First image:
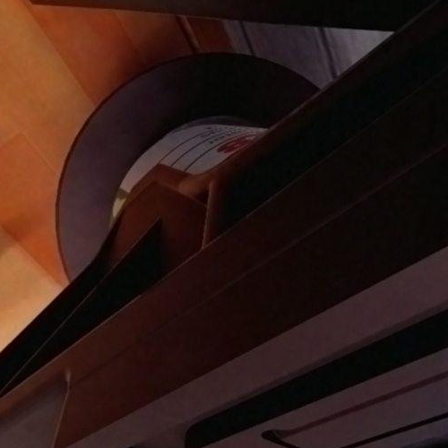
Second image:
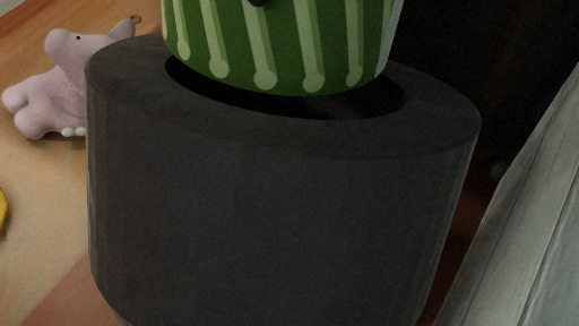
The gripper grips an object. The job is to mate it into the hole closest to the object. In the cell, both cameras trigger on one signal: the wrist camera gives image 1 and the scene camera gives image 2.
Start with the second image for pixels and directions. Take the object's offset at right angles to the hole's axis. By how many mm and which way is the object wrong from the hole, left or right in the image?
4.7 mm left

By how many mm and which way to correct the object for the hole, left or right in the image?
4.7 mm right

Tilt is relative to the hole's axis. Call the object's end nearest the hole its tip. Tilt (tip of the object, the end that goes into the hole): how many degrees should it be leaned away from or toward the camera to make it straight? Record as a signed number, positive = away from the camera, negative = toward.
-14°

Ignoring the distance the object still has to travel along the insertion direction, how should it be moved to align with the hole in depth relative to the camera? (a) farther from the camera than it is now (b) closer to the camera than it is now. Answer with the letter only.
b

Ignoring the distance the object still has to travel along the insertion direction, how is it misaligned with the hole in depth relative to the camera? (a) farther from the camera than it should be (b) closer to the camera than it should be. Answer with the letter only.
a

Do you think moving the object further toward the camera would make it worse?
No
